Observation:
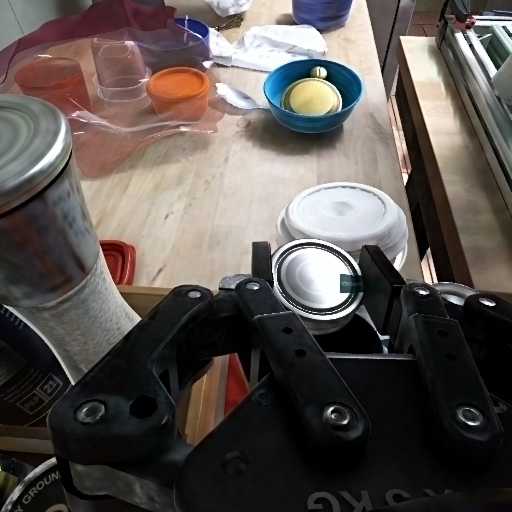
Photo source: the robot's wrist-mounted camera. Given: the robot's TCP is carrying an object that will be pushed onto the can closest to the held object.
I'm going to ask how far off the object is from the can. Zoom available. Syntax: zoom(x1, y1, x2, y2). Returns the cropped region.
zoom(230, 200, 470, 440)
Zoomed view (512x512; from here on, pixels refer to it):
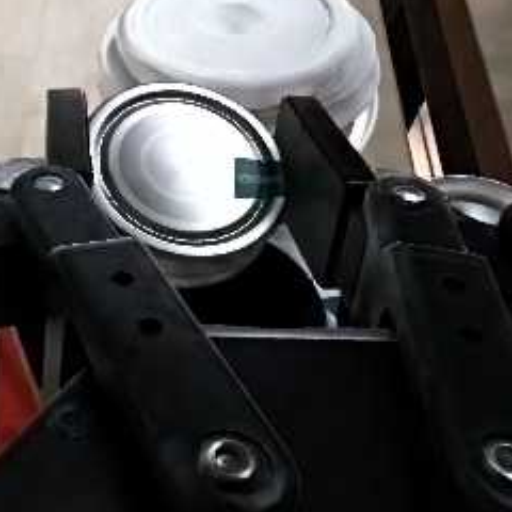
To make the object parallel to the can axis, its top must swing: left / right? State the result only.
left
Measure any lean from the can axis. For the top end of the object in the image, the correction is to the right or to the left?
left
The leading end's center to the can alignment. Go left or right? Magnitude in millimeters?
17.2 mm right
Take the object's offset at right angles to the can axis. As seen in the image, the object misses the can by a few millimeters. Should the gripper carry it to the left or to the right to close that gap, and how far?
To the right, 17.2 mm
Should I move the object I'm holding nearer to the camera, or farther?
I should move it nearer.
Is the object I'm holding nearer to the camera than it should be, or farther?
It's farther than it should be.
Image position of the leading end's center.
(170, 197)
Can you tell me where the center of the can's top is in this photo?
(229, 312)
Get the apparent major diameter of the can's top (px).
200
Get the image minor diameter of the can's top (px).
171
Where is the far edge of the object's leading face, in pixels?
(191, 121)
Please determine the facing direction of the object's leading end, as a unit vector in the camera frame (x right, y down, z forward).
[-0.10, 0.60, 0.80]
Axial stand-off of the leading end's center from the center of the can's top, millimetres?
6.1 mm
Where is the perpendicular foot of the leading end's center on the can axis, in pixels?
(234, 299)
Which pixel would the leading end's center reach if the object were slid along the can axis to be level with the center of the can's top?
(167, 212)
